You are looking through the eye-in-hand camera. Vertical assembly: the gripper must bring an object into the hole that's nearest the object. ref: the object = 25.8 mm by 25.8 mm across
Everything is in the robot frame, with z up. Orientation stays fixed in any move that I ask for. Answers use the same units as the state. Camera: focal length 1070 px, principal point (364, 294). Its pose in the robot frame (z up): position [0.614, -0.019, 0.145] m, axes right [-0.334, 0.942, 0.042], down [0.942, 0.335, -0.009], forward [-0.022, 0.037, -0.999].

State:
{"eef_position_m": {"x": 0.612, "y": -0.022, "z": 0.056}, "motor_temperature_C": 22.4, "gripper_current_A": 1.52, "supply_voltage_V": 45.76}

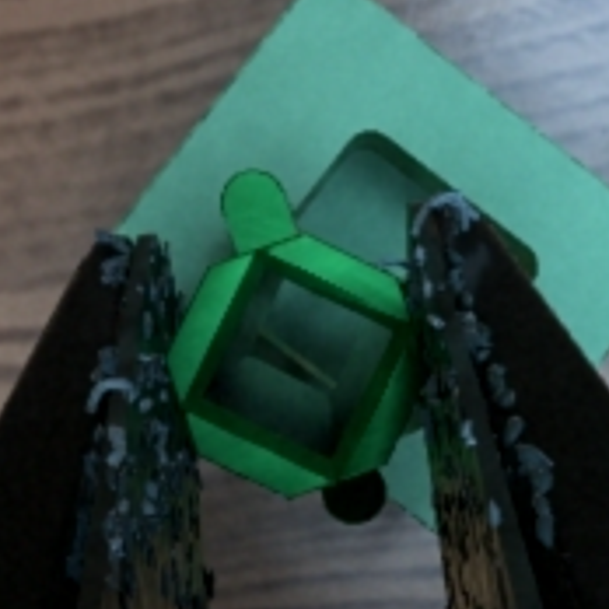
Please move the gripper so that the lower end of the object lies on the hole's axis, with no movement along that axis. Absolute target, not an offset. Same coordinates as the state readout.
{"x": 0.603, "y": -0.015, "z": 0.056}
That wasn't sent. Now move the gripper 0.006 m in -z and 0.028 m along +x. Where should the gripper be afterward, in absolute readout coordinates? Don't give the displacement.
{"x": 0.640, "y": -0.022, "z": 0.050}
